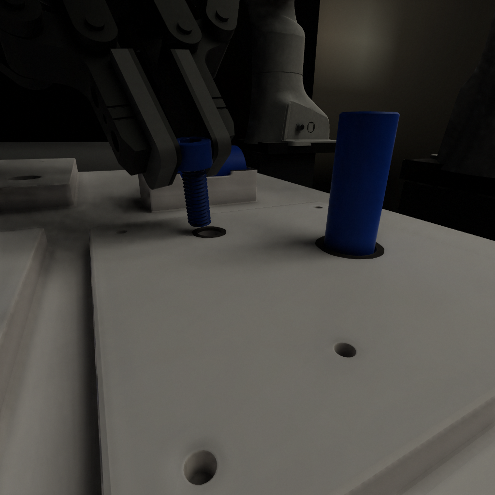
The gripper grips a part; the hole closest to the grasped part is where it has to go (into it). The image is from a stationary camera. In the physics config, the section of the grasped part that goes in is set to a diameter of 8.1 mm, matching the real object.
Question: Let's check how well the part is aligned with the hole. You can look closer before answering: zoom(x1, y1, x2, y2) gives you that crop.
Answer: zoom(140, 120, 270, 250)
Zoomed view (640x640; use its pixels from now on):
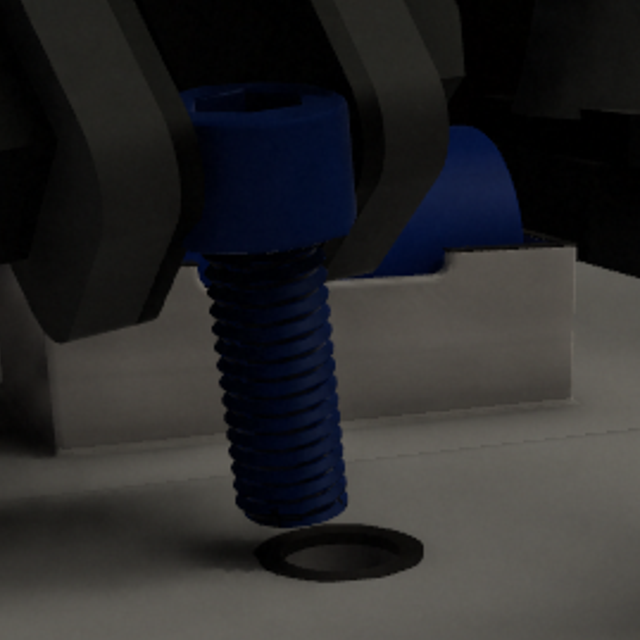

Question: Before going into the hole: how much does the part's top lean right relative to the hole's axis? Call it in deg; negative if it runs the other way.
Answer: -3

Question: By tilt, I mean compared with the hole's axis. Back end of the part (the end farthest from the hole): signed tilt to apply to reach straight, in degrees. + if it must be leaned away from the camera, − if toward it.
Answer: 9°

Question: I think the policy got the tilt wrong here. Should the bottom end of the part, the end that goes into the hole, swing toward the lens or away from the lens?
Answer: toward
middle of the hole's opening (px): (340, 551)
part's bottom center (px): (292, 503)
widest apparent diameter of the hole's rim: 119 px
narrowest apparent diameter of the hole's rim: 38 px
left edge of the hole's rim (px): (280, 553)
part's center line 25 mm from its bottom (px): (252, 155)
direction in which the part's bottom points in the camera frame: [0.02, 0.86, 0.52]
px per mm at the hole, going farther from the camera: 4.4
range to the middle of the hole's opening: 11.2 cm
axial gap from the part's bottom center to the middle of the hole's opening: 3.8 mm
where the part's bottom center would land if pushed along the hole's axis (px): (294, 552)
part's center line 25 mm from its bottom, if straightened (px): (276, 146)
